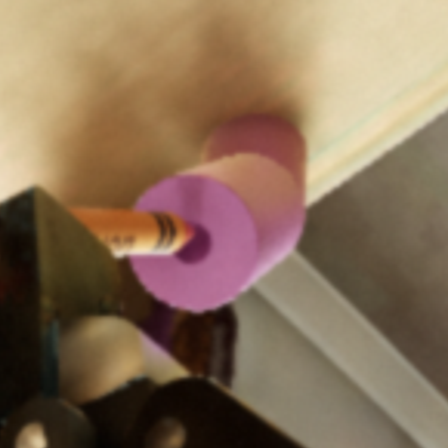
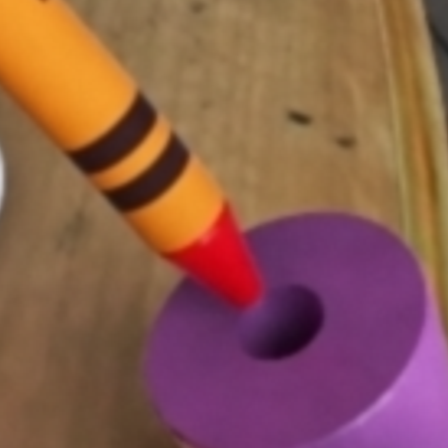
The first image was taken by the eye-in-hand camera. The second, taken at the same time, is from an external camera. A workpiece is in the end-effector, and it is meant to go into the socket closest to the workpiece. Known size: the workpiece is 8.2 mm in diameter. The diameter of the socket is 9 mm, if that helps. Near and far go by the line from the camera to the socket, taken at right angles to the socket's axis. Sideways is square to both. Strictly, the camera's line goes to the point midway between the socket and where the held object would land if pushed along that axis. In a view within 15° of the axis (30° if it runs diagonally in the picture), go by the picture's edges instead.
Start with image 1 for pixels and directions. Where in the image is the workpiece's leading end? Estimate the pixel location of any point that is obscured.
[186, 232]
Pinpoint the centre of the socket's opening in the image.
[191, 243]
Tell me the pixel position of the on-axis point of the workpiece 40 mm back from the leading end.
[101, 232]
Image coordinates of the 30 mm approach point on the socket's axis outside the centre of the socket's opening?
[141, 270]
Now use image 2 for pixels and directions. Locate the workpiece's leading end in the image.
[250, 297]
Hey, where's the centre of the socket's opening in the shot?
[279, 321]
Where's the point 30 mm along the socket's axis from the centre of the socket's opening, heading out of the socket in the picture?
[133, 68]
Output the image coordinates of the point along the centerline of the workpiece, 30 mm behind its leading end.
[47, 60]
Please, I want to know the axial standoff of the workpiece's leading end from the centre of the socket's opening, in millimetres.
2 mm
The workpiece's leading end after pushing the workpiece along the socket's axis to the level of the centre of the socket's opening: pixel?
[259, 313]
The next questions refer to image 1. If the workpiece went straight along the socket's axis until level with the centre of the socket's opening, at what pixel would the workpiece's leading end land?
[190, 230]
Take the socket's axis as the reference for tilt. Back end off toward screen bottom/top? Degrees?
Toward screen top, 10°
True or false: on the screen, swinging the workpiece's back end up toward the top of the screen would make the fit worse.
True
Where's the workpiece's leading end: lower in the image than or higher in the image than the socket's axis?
Higher
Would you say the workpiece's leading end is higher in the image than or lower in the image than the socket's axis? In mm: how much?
Higher, 2 mm
